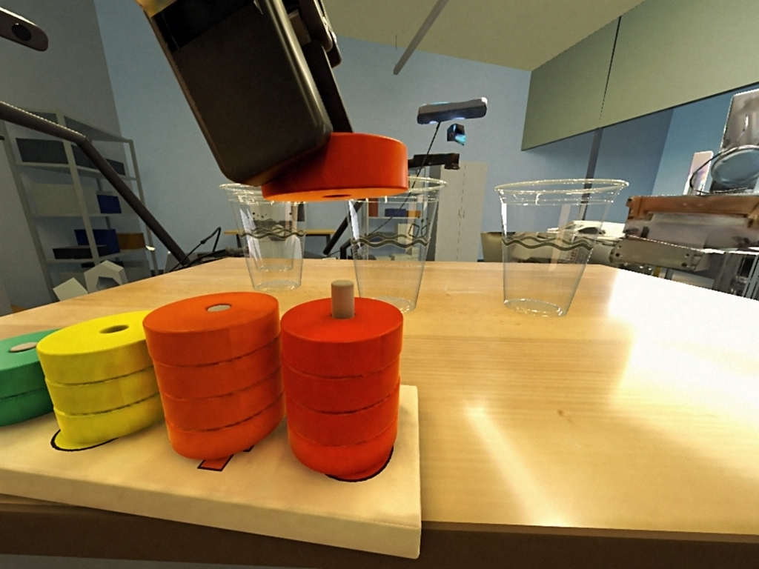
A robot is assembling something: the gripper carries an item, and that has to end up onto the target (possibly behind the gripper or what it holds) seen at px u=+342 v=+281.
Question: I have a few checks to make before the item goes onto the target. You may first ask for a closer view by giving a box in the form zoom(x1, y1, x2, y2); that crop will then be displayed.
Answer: zoom(240, 130, 440, 330)
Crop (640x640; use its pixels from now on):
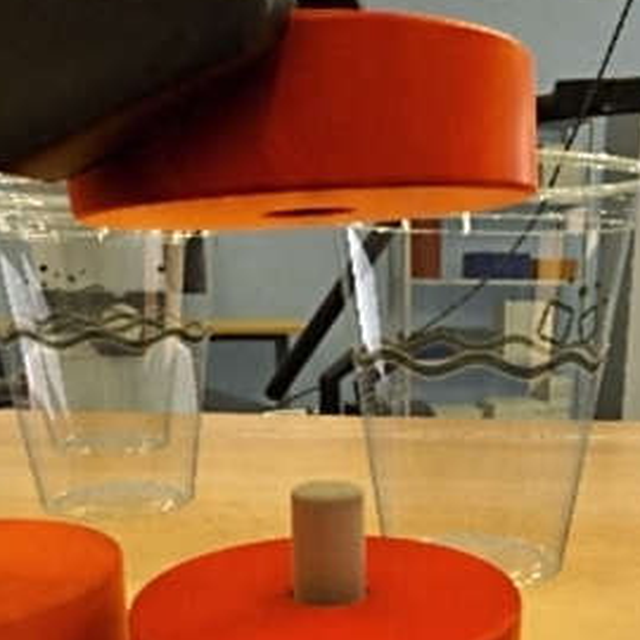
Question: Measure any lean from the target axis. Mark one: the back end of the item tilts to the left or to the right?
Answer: left
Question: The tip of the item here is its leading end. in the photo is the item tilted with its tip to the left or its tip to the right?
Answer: right
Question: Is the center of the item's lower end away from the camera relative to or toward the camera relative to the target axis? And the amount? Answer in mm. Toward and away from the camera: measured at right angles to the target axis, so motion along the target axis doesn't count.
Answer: toward, 2.6 mm
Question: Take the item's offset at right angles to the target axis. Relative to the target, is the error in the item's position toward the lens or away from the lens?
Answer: Toward the lens
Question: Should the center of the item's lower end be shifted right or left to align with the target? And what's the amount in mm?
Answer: right, 0.7 mm
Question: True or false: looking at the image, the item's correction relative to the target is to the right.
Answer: True
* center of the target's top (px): [327, 487]
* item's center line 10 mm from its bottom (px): [300, 81]
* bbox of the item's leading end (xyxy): [75, 187, 536, 231]
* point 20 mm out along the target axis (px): [322, 263]
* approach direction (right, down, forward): [-0.02, 0.97, 0.25]
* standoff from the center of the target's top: 23.9 mm
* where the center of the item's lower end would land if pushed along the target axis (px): [319, 494]
